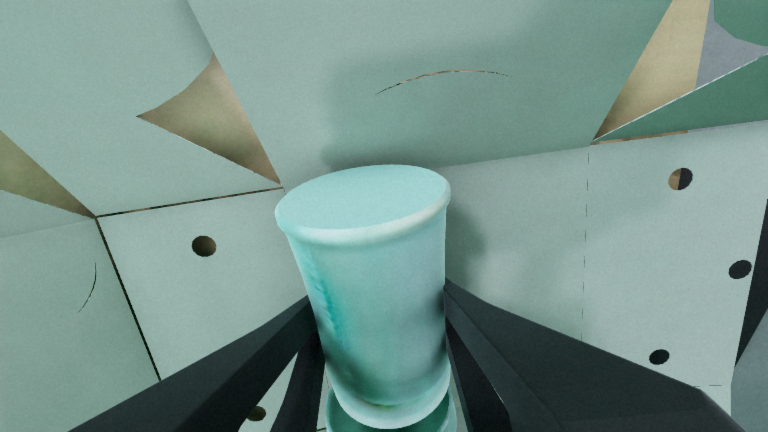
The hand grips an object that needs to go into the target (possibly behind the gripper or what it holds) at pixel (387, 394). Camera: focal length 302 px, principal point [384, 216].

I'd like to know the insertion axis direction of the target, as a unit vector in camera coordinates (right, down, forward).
[0.13, 0.96, 0.26]

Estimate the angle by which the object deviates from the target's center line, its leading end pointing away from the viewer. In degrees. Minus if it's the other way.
11

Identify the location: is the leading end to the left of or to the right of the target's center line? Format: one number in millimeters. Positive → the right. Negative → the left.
2.9

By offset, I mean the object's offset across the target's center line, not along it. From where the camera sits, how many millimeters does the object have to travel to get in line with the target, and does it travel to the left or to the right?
2.9 mm, to the left

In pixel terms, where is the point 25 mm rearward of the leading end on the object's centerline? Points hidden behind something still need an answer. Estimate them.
[383, 320]

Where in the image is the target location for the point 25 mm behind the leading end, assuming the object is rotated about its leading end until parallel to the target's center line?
[382, 312]

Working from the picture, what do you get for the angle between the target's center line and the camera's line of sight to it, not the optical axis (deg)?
45°

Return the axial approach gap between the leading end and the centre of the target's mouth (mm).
10.3 mm

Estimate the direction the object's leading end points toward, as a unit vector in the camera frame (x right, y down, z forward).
[0.12, 0.89, 0.43]

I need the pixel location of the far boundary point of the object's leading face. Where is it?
[383, 323]

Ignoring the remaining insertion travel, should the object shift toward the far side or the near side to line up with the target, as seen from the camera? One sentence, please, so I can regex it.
It should shift toward the near side.

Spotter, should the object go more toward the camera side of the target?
Yes
